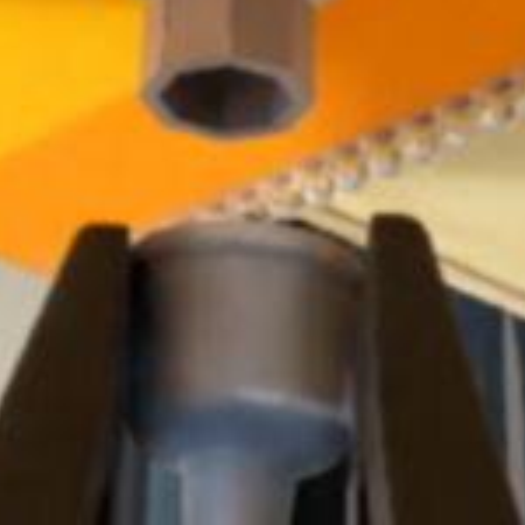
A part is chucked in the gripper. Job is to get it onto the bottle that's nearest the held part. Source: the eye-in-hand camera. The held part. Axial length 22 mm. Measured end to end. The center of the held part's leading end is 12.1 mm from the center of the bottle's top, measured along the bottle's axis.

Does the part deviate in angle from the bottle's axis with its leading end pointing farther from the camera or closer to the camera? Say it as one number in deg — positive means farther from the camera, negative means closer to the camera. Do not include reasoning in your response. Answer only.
0

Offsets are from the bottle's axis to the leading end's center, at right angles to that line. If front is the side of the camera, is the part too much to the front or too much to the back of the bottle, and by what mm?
Too much to the back, 3 mm.

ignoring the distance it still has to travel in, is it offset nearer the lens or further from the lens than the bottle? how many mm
further from the lens, 3 mm
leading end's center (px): (242, 268)
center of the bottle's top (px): (225, 100)
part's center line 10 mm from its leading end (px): (237, 403)
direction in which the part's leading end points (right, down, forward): [0.08, -0.85, 0.52]
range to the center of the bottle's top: 13.5 cm
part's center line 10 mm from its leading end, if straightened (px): (238, 403)
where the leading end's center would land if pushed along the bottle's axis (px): (247, 119)
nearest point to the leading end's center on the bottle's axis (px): (219, 250)
